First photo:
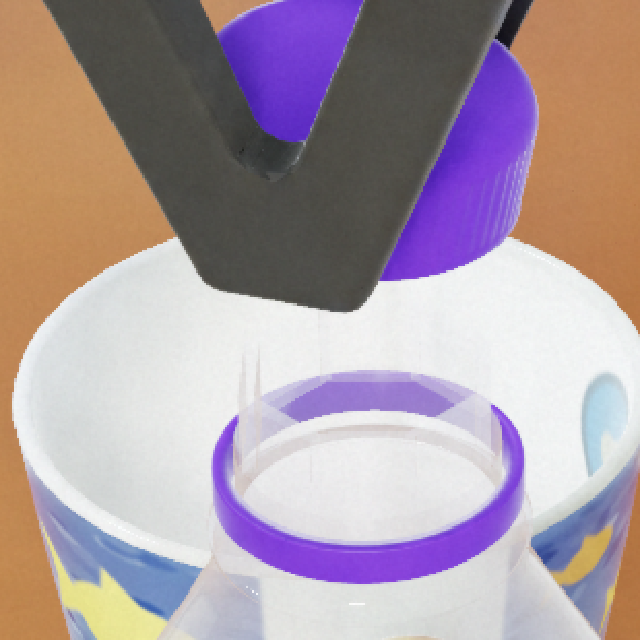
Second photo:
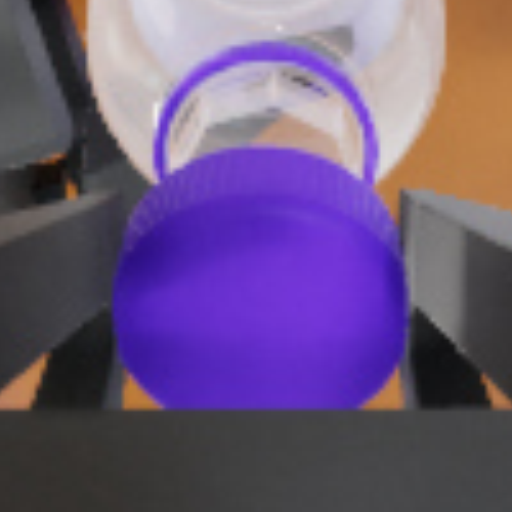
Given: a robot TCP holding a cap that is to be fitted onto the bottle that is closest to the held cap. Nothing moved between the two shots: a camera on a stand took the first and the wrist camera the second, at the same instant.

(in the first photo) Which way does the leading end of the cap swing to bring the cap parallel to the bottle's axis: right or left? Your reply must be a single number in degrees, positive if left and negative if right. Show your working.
Leading end at [354, 184]
10 mm back along its center line: [367, 89]
If it were straight, that would be at [352, 85]
The difference has a component of 15.0 px right
At about 11.54 px/mm, that's 15.0 / 11.54 = 1.3 mm
Its back end leans asin(1.3 / 10) = 7° that way, so its leading end points left
So: -7
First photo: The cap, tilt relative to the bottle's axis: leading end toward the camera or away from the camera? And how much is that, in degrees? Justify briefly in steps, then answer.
Leading end at [354, 184]
10 mm back along its center line: [367, 89]
If it were straight, that would be at [352, 85]
The difference has a component of 3.0 px toward the camera
At about 5.73 px/mm, that's 3.0 / 5.73 = 0.5 mm
Its back end leans asin(0.5 / 10) = 3° that way, so its leading end points away from the camera
So: Away, 3°
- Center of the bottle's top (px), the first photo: [366, 368]
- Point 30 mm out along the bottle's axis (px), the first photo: [360, 82]
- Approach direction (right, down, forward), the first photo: [-0.01, 0.86, 0.51]
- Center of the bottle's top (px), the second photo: [265, 190]
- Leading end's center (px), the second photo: [261, 264]
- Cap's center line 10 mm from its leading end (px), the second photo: [260, 325]
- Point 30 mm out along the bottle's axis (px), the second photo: [265, 319]
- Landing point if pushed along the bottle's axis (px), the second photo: [262, 186]
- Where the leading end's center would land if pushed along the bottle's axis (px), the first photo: [359, 369]
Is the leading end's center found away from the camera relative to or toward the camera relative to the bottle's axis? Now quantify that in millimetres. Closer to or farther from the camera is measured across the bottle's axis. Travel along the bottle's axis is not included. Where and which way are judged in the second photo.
Toward, 0.5 mm
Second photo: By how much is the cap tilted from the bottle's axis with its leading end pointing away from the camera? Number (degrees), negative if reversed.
-8
